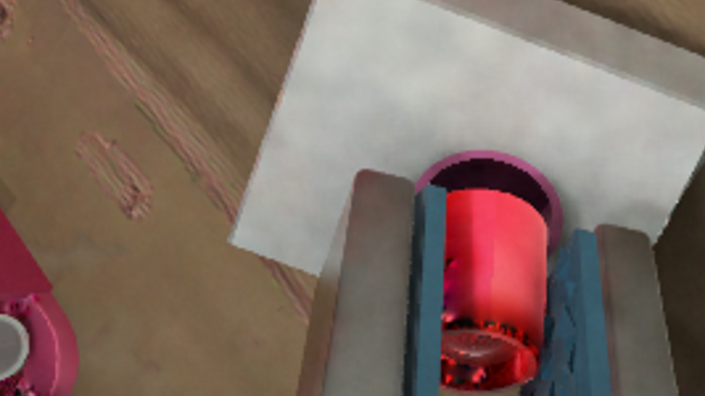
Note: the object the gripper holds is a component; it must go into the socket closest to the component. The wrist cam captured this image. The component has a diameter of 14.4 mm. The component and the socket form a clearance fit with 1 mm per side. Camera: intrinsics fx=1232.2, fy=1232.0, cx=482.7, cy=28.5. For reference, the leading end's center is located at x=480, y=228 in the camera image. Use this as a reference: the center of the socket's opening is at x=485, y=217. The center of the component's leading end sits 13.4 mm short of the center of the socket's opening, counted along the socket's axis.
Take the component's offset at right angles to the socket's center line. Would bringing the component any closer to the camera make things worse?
Yes
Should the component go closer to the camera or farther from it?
Farther
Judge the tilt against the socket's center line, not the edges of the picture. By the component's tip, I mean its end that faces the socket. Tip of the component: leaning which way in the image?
Left
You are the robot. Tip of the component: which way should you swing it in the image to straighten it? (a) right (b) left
a
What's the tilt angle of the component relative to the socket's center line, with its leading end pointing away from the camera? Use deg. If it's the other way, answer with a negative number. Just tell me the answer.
-21
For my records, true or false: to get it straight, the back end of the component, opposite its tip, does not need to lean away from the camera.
True
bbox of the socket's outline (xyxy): [418, 159, 552, 273]
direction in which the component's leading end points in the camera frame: [0.05, -0.71, 0.70]
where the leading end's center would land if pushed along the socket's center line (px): x=491, y=165
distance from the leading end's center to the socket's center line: 0.0074 m
